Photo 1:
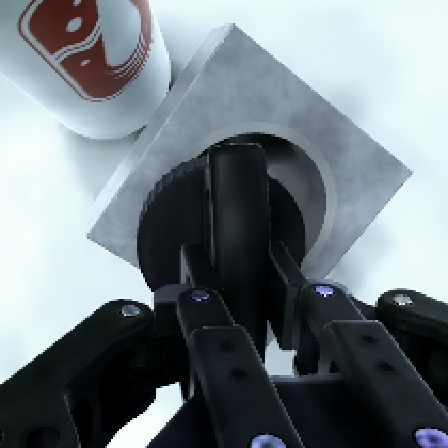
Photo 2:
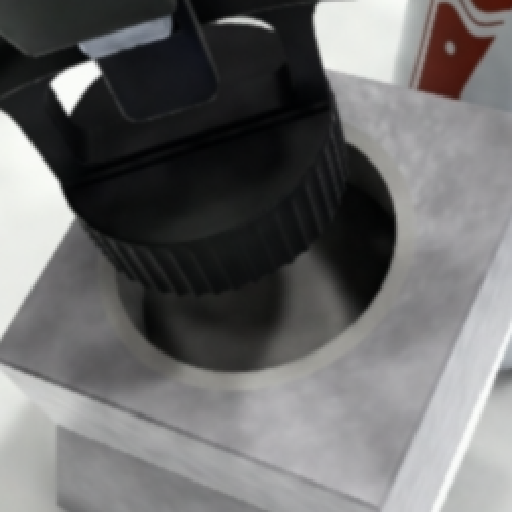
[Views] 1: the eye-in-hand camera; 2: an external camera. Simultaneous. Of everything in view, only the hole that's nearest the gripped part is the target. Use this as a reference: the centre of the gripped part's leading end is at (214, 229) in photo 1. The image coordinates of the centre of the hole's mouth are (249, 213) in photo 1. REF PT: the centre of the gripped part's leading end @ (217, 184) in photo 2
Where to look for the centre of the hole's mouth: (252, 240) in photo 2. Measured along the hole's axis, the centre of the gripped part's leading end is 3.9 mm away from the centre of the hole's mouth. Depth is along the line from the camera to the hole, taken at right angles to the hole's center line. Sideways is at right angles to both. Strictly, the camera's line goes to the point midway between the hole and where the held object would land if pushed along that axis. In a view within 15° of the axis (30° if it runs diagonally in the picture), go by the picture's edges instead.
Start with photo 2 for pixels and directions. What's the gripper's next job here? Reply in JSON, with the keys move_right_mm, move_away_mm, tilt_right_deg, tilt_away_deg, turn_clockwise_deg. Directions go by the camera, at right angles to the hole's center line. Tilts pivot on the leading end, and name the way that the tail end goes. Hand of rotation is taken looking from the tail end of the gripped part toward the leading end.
{"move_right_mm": 1.8, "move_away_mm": -17.5, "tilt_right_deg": 0, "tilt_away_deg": -4, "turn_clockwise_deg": 0}
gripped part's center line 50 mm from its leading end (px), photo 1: (233, 278)
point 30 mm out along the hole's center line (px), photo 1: (269, 236)
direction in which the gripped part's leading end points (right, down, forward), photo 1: [-0.05, -0.35, 0.94]
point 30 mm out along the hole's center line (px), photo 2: (219, 171)
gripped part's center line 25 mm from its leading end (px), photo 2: (187, 118)
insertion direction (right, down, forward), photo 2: [0.21, 0.47, 0.86]
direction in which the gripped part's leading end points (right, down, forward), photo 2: [0.23, 0.52, 0.82]
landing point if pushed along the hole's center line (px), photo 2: (222, 192)
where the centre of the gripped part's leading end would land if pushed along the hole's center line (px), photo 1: (212, 226)
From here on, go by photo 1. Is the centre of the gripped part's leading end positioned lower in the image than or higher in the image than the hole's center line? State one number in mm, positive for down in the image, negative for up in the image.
6
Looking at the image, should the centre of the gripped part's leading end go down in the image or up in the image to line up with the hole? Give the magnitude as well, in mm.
up, 6 mm
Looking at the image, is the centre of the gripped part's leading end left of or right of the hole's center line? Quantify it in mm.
left, 17 mm
